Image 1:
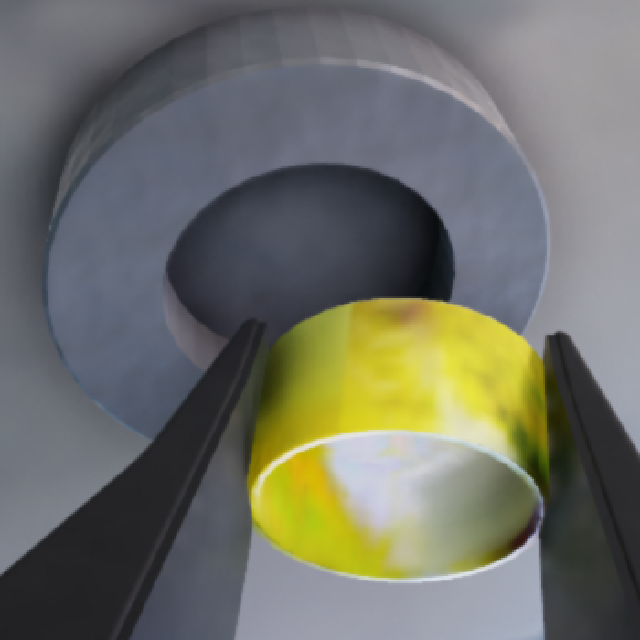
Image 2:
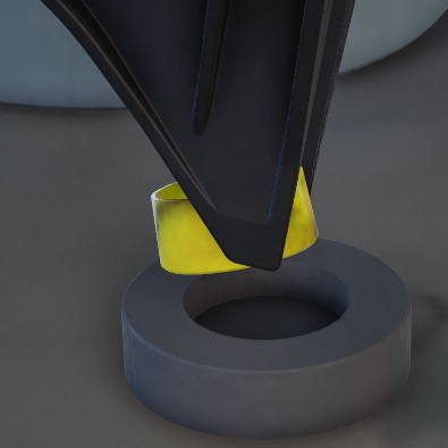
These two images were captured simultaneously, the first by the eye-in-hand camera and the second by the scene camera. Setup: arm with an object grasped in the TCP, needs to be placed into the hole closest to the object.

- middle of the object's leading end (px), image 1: (406, 387)
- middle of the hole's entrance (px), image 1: (314, 288)
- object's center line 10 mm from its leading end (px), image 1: (401, 454)
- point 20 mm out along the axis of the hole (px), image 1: (331, 384)
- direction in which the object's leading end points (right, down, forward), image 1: [0.00, -0.65, 0.76]
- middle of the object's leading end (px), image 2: (240, 253)
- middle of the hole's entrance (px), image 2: (266, 298)
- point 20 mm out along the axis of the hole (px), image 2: (264, 226)
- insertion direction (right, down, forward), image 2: [0.01, 0.90, 0.44]
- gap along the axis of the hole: 17.6 mm
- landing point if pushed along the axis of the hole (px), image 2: (242, 317)
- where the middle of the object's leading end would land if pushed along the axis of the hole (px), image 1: (384, 305)
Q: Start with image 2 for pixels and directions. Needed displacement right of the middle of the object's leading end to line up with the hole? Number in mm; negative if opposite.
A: 6.1
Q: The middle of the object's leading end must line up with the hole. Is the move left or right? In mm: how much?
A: right, 6.1 mm
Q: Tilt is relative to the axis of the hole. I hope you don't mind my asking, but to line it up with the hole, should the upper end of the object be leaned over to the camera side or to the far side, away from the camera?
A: Camera side
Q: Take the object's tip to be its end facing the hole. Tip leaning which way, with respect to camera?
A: Toward the camera.
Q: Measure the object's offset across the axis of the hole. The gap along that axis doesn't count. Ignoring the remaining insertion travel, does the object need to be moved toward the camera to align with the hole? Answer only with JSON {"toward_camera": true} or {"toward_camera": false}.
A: {"toward_camera": false}
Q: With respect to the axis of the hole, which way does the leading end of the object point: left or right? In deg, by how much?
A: right, 9°
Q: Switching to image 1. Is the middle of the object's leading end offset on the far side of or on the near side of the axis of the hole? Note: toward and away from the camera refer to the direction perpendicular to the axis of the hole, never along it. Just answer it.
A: far side
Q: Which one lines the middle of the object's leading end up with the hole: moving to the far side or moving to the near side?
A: near side
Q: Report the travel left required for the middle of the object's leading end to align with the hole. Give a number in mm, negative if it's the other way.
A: 9.3
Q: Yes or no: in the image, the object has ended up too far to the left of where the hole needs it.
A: No
